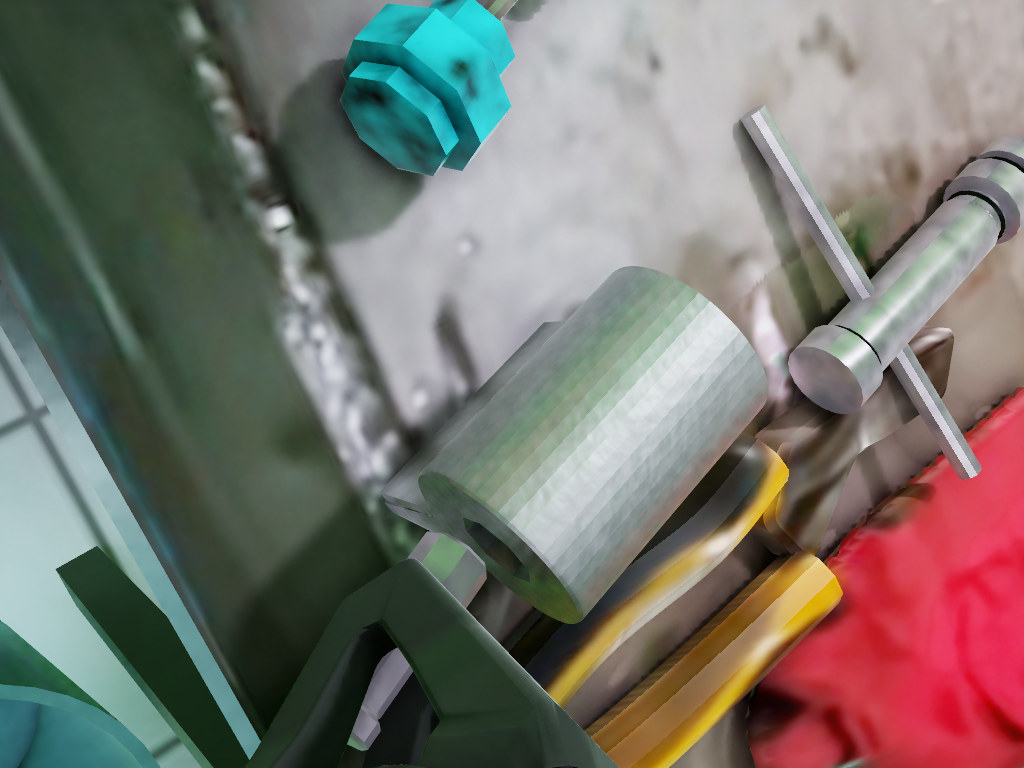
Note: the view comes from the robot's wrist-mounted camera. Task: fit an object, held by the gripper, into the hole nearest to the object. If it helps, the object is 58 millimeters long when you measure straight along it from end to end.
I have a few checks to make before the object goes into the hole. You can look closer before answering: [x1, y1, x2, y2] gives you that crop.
[270, 460, 550, 740]
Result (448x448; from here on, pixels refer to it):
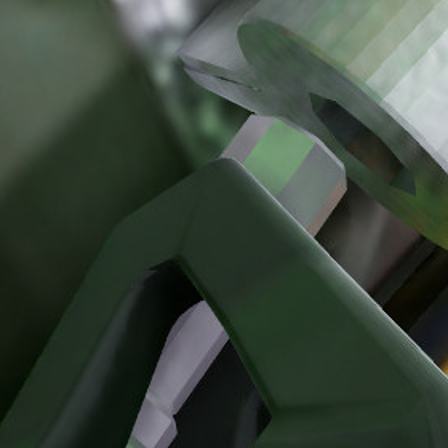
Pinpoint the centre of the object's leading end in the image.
x=302, y=147
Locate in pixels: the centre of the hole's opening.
x=362, y=144
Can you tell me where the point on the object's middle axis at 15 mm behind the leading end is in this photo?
x=216, y=267
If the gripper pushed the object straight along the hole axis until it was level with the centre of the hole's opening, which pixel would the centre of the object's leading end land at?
x=325, y=122
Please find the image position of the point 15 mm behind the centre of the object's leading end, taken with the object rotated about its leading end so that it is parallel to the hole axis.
x=200, y=258
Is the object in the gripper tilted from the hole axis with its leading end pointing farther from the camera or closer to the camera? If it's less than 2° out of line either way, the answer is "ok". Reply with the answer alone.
farther
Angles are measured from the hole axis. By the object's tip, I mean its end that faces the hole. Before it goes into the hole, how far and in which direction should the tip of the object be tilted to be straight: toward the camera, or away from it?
6° toward the camera
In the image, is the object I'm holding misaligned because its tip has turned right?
No
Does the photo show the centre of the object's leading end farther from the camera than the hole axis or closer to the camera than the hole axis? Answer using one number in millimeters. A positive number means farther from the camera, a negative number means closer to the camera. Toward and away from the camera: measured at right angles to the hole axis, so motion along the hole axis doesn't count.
4
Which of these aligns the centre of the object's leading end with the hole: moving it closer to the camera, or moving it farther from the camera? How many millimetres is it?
4 mm closer
